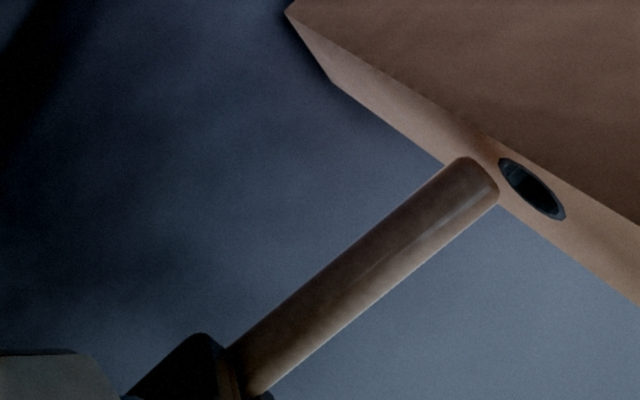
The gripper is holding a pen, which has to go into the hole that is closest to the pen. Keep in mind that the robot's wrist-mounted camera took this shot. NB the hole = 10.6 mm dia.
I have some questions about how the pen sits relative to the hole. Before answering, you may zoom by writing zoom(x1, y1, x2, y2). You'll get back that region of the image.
zoom(240, 0, 590, 350)
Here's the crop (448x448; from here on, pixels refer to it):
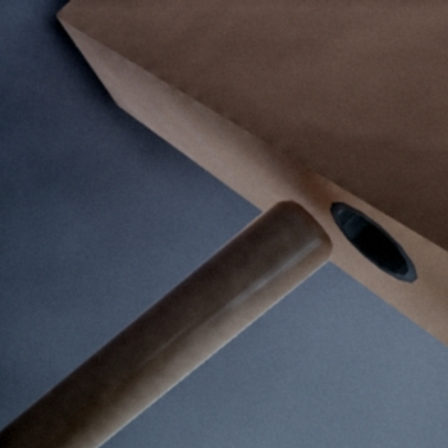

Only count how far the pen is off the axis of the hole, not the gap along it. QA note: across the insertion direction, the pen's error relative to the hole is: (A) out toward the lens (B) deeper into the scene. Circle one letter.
B

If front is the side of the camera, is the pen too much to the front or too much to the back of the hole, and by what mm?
Too much to the back, 1 mm.

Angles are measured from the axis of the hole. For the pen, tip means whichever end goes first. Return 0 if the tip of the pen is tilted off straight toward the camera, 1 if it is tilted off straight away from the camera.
0

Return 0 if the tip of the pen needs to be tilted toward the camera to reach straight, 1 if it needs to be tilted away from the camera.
1

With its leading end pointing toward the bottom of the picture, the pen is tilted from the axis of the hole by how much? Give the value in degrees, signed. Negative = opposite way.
+3
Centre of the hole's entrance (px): [371, 242]
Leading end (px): [310, 224]
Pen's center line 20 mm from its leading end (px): [184, 327]
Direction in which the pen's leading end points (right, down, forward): [0.76, -0.64, -0.07]
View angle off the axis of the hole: 73°

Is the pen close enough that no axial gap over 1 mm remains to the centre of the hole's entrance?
No
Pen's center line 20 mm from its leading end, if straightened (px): [189, 333]
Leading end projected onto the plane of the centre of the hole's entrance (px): [329, 206]
